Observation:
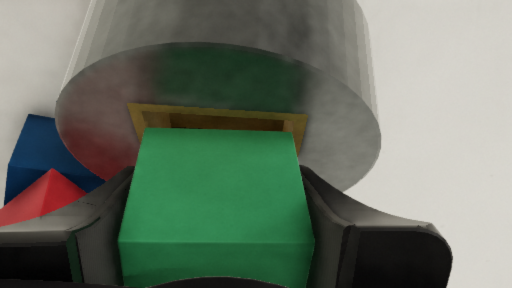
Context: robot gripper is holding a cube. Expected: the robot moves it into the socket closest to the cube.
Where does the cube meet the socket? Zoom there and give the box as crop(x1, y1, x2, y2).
crop(90, 8, 370, 288)
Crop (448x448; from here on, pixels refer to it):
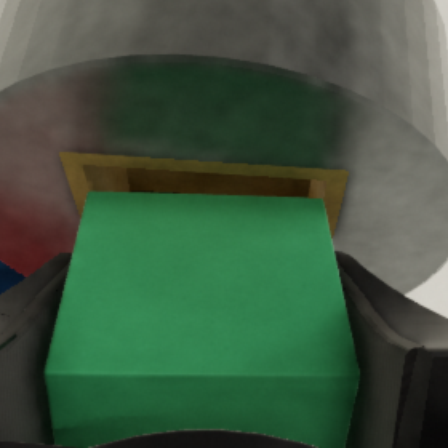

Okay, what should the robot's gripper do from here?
Swing the cube's back end 3° left and 23° away from the camera, pivoting on its leading end. Then slide it straight in.

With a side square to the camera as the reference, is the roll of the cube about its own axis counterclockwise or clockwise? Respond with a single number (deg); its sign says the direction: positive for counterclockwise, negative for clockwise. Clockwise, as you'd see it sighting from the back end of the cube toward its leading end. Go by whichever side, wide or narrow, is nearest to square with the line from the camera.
0

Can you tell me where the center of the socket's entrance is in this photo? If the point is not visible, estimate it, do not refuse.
[207, 234]

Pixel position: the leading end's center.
[204, 282]

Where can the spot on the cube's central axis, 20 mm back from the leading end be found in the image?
[202, 346]

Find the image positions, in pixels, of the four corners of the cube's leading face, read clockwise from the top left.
[87, 188], [323, 196], [299, 359], [101, 357]

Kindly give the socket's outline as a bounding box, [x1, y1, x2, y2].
[81, 164, 327, 287]

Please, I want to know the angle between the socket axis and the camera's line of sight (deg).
61

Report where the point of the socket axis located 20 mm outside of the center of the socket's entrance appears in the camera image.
[199, 310]

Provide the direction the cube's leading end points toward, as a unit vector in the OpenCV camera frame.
[-0.05, -0.59, 0.81]

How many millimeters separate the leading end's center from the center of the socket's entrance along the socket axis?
13.2 mm

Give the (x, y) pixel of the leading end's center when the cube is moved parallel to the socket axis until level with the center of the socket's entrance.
[209, 233]
